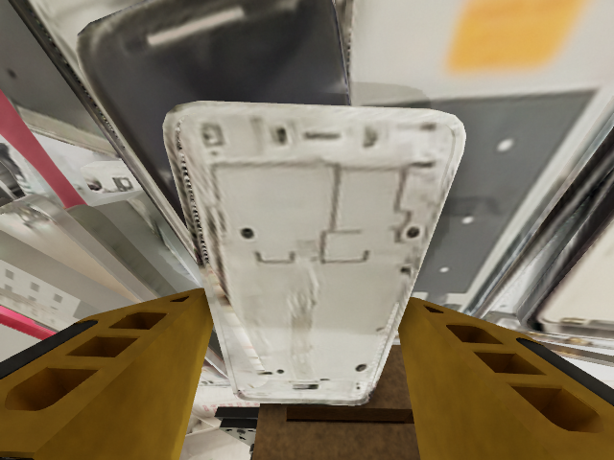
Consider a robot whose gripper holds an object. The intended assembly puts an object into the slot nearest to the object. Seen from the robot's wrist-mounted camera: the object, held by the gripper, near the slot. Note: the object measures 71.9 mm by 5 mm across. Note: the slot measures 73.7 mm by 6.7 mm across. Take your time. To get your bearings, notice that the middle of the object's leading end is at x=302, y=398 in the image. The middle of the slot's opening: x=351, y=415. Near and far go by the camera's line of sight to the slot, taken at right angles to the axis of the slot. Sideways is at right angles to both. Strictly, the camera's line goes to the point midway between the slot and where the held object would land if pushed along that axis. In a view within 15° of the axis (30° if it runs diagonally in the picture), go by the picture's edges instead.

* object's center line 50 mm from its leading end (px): x=305, y=344
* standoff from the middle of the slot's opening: 9 mm
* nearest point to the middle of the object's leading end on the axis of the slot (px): x=353, y=409
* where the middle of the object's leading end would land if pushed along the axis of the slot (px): x=302, y=404

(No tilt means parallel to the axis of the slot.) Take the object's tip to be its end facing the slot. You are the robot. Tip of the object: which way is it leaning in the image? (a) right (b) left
a

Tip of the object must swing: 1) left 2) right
1

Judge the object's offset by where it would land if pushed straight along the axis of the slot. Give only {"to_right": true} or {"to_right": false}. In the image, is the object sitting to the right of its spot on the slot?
{"to_right": false}

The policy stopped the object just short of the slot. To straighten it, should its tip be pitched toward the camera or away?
Its tip should be pitched away from the camera.

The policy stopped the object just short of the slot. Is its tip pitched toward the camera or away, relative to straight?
Its tip is pitched toward the camera.

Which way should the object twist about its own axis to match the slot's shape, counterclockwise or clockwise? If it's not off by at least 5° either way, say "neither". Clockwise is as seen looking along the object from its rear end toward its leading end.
neither

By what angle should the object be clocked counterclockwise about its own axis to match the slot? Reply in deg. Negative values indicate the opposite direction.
0
